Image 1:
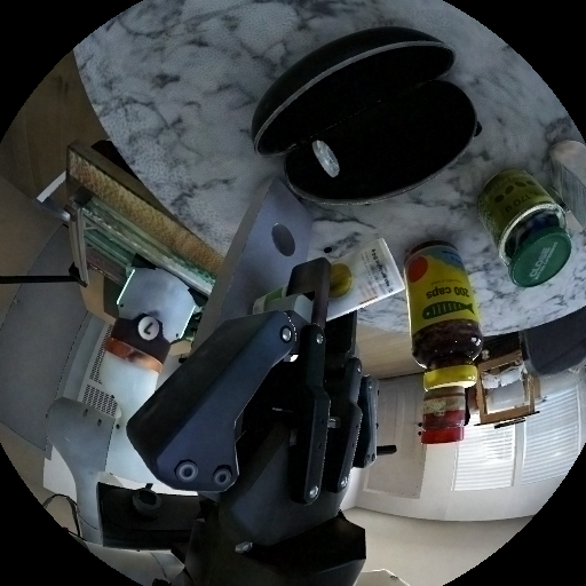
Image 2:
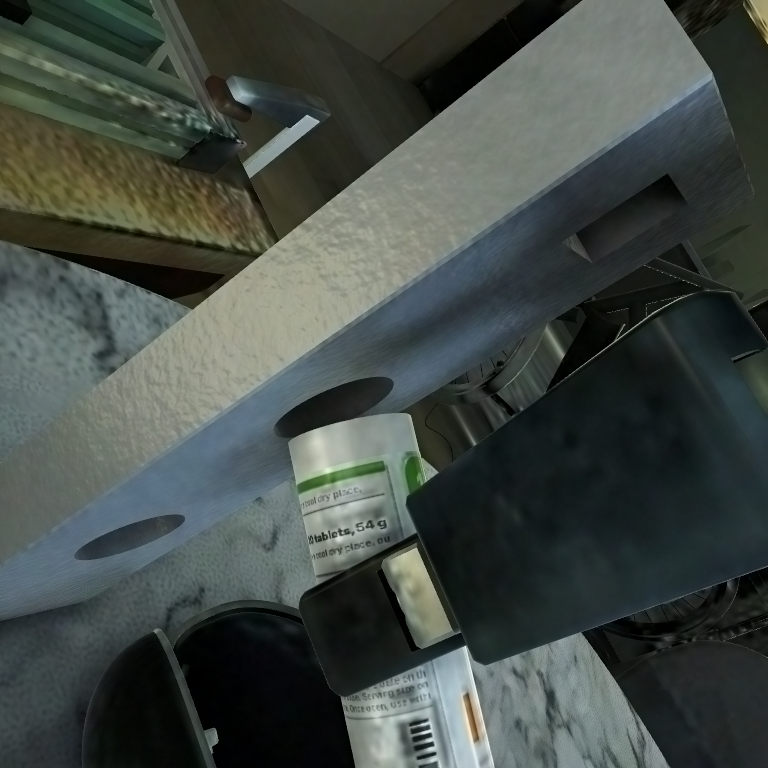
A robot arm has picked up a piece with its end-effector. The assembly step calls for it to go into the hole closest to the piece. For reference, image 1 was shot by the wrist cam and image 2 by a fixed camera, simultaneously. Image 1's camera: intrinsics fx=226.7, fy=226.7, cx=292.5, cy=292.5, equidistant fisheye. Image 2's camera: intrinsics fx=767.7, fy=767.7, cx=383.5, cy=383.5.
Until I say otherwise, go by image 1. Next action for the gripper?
Tilt the piece's back end 9.4° toward the bottom of the picture and 7.2° toward the viewer, pivoting on its leading end. Move the piece 1.6 mm away from the viewer. Then push it straight in.
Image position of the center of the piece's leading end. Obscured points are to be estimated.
[268, 319]
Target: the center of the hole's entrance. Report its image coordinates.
[263, 320]
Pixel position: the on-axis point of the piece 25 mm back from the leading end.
[300, 304]
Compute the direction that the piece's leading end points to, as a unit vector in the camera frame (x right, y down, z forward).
[-0.80, 0.38, 0.46]
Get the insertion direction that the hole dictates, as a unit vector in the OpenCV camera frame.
[-0.78, 0.22, 0.59]
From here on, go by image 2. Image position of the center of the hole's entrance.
[334, 408]
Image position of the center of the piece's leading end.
[349, 430]
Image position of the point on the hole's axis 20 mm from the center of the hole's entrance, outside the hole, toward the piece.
[368, 488]
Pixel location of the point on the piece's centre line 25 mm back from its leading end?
[374, 539]
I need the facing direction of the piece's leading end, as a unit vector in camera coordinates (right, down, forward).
[-0.22, -0.95, 0.20]
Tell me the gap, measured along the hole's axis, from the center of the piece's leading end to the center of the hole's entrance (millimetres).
5.9
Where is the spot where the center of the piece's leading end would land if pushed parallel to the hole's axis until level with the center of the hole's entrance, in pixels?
[340, 407]
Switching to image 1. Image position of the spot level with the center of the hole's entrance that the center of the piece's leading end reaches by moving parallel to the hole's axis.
[262, 320]
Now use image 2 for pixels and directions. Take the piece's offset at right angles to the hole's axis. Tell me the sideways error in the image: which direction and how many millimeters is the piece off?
Right, 1.3 mm
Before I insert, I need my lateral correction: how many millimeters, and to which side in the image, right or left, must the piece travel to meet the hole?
1.3 mm, left
